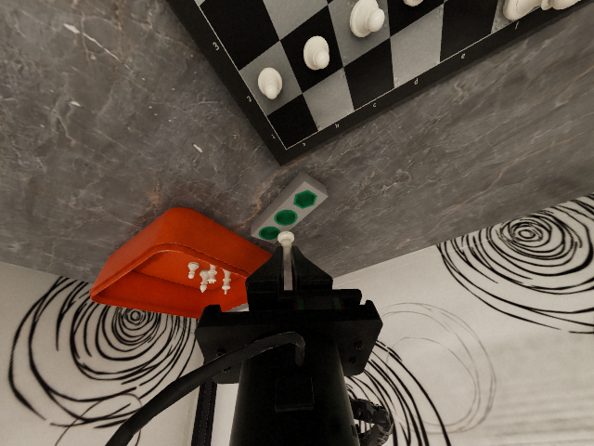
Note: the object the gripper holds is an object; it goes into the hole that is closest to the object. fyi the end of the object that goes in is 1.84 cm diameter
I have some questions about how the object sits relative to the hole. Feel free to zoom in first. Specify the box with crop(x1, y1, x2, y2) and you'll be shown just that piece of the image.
crop(240, 190, 340, 290)
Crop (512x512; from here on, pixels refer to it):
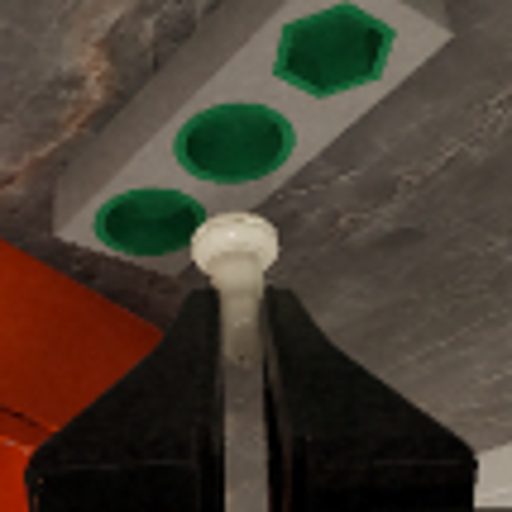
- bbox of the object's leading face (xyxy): [193, 210, 274, 257]
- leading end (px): [234, 234]
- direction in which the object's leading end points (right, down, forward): [-0.11, -0.77, 0.63]
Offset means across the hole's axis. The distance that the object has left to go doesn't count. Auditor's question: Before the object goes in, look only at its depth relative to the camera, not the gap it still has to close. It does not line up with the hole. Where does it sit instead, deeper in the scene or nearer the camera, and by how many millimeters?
Nearer the camera, 5.2 mm
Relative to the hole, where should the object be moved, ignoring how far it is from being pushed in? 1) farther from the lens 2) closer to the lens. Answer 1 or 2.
1
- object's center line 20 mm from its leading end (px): [241, 313]
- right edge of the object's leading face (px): [274, 230]
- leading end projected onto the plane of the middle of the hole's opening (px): [221, 131]
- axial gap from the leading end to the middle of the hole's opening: 30.7 mm
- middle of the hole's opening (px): [234, 144]
